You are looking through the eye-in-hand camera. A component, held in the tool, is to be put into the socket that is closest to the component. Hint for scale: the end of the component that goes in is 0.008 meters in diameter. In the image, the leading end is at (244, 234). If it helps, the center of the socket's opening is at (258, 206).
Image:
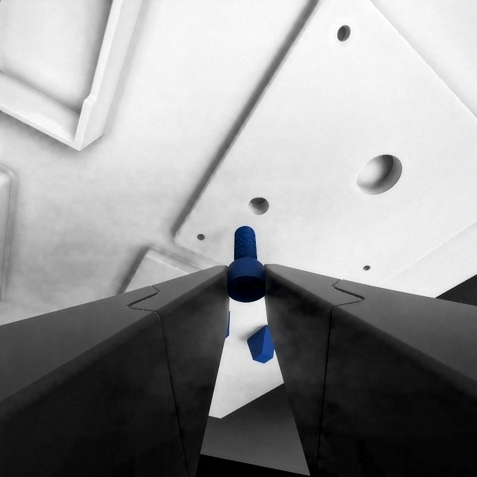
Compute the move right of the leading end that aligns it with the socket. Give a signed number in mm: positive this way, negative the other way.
6
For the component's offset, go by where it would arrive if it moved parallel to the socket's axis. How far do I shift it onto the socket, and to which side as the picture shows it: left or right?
6 mm to the right
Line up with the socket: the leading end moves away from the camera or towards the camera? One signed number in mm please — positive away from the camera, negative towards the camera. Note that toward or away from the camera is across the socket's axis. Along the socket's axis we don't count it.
-2
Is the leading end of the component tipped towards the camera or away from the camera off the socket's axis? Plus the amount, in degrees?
0°
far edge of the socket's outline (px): (258, 215)
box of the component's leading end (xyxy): [234, 225, 255, 242]
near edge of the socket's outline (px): (258, 197)
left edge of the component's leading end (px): (234, 235)
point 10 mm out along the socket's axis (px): (259, 219)
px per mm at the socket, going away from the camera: 2.0
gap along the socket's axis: 17 mm
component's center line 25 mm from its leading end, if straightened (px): (245, 283)
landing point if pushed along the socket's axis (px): (244, 210)
